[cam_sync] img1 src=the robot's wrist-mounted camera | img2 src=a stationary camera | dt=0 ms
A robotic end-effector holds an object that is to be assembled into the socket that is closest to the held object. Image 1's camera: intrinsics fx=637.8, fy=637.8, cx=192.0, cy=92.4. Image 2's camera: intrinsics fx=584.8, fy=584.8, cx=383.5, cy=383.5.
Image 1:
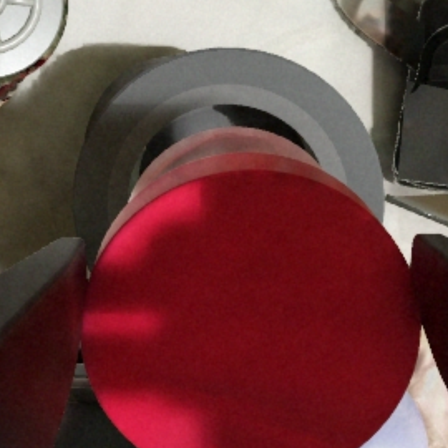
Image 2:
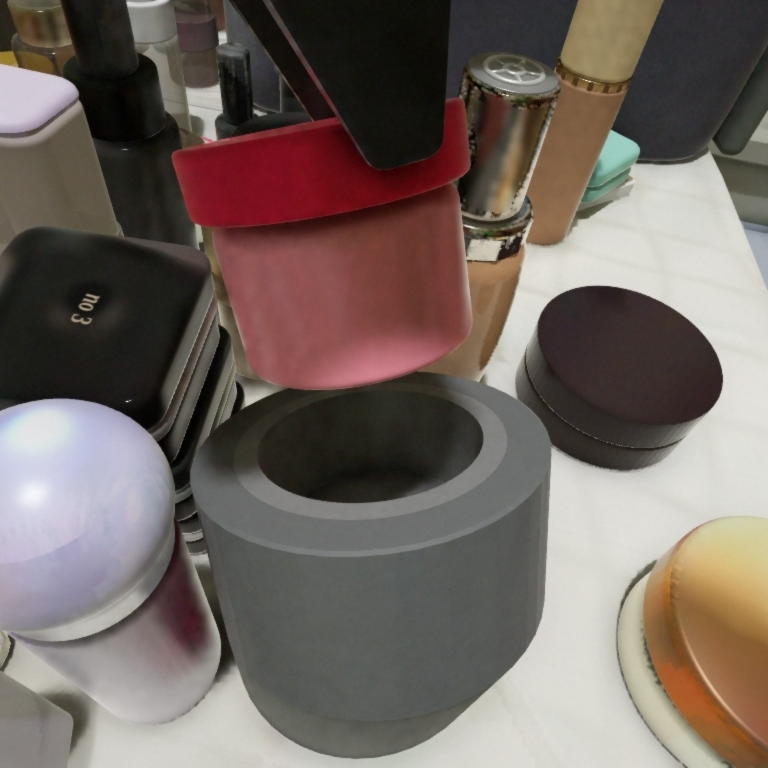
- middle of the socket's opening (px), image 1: (227, 204)
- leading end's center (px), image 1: (233, 231)
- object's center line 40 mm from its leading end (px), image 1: (248, 324)
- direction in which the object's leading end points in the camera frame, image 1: [0.00, -0.17, 0.99]
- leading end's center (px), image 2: (360, 339)
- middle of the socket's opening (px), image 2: (370, 436)
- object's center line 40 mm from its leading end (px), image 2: (322, 145)
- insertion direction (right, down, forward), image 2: [0.07, 0.91, 0.40]
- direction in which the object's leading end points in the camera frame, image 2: [0.17, 0.88, 0.44]
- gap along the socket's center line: 24.8 mm
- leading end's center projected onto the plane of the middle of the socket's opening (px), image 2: (370, 438)
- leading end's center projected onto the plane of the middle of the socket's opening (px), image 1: (229, 204)
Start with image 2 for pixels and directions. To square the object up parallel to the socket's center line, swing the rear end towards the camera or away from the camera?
away
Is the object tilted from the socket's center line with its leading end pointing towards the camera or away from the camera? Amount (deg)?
away, 2°
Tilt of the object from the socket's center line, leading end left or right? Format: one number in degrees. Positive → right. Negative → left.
5
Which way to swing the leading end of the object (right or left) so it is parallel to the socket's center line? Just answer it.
left
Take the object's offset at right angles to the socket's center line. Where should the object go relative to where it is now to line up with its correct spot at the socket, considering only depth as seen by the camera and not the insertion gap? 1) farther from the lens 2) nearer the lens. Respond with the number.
1
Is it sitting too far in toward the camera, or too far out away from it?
Too far in toward the camera
